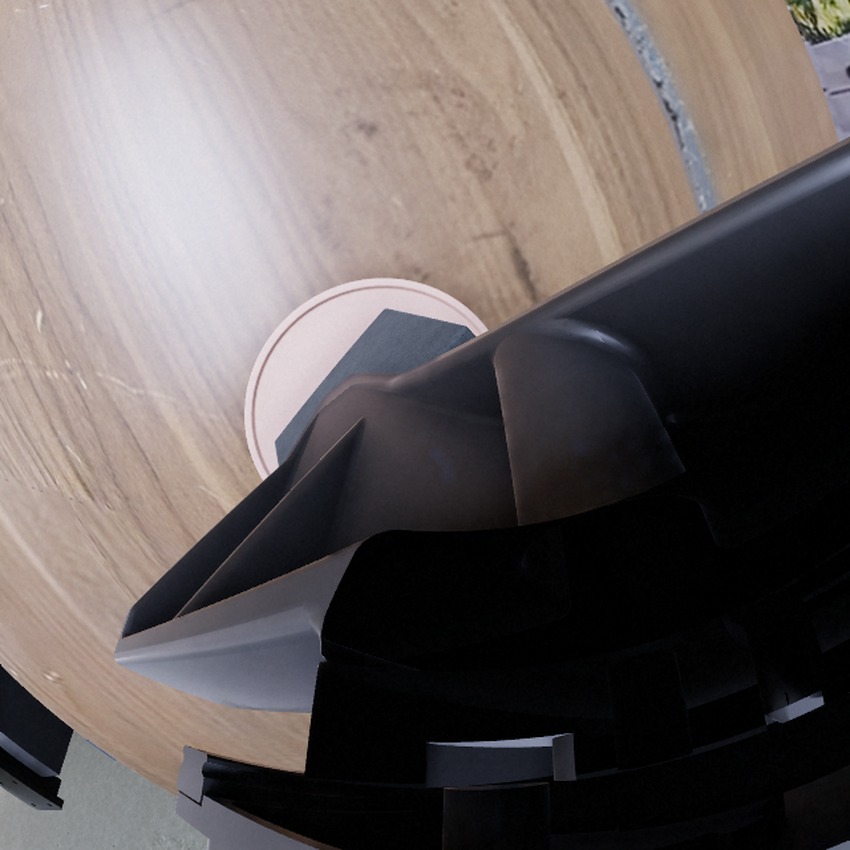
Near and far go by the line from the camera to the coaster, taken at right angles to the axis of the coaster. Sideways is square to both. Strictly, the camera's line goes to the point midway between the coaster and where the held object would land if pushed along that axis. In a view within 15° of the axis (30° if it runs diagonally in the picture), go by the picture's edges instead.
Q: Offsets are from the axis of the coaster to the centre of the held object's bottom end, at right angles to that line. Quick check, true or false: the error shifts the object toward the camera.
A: True

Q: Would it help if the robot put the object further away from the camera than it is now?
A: Yes

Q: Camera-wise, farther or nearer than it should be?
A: Nearer

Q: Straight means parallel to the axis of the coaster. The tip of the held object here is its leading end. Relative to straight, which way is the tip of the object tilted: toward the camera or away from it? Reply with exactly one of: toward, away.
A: toward

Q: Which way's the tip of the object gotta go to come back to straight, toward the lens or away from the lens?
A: Away

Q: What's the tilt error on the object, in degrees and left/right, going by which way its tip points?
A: 6° left

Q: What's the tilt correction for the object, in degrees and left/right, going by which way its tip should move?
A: 6° right

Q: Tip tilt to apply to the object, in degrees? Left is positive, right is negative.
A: -6°
